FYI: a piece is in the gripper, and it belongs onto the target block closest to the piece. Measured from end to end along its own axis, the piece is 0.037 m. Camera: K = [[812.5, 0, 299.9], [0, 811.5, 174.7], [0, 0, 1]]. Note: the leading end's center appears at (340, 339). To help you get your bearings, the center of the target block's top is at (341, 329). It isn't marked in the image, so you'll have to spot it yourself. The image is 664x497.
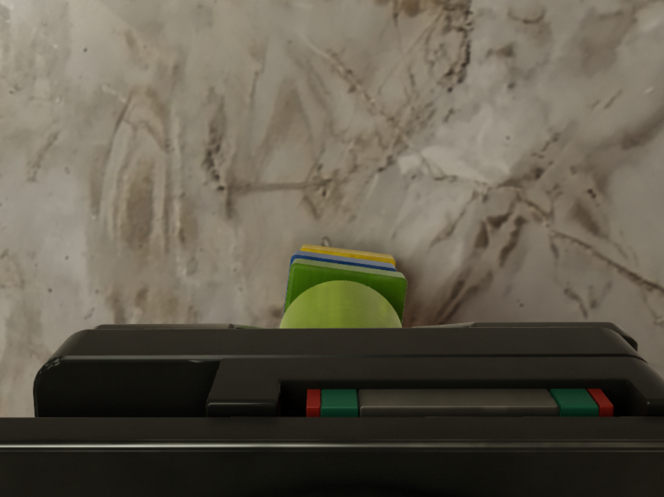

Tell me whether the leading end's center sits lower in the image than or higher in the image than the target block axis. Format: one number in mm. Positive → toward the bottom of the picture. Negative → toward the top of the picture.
0.2

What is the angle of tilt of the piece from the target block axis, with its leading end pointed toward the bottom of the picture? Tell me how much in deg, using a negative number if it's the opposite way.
-9

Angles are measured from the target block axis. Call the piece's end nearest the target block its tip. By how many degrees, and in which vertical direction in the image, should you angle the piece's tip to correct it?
9° down

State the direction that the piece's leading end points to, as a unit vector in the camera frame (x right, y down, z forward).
[0.04, -0.15, 0.99]

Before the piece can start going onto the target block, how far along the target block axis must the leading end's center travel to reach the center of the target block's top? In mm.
Hard to tell when looking along the axis: about 4 to 25 mm. A look from the side would help.

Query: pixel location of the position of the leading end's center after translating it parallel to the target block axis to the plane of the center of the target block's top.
(340, 330)

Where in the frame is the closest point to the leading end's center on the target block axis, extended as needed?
(341, 338)
